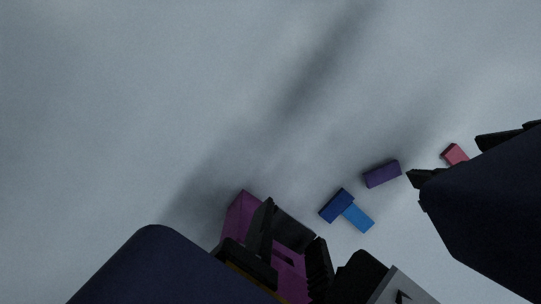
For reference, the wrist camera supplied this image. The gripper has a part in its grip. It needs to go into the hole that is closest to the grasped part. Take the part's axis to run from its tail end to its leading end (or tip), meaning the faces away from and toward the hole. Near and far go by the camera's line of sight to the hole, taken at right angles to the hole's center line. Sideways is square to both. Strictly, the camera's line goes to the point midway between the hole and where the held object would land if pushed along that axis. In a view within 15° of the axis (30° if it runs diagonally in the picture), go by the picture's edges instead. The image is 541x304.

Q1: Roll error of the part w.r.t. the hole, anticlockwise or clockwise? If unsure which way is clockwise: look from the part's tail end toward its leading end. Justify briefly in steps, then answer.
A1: Across its leading end, its midline runs from x=258, y=228 to x=299, y=253
Matched to the hole, that would run from x=257, y=224 to x=301, y=257
So it's rolled about 13° anticlockwise
Answer: anticlockwise
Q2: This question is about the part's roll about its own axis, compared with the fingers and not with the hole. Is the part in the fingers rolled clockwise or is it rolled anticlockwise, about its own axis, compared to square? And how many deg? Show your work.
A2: Across its leading end, its midline runs from x=258, y=228 to x=299, y=253
Square in the fingers, that would run from x=256, y=224 to x=302, y=258
So it's rolled about 15° anticlockwise
Answer: 15° anticlockwise
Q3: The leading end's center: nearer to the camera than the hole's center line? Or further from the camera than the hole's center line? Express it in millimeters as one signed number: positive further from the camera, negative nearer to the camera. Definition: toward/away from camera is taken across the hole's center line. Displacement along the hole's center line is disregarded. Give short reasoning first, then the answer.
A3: Leading end at x=280, y=241, hole at x=272, y=250
Gap along the axis ≈ 16.2 mm
Pushed straight in, it lands at x=266, y=258
Its miss has a component of 9.7 px nearer to the camera
Scale that way ≈ 0.64 px/mm
Offset = 9.7 / 0.64 = 15.2 mm
Answer: -15.2
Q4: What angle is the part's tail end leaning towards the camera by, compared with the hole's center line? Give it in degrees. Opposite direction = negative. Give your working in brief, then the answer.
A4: If it were straight, the part would be seen about 67° from end-on
It's seen about 76° from end-on
Its tail end leans 76 - 67 = 9° further from the camera, so its leading end points nearer to the camera
Answer: -9
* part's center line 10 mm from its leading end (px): x=288, y=230
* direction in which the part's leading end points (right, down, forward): [-0.64, 0.77, -0.04]
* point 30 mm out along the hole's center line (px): x=295, y=222
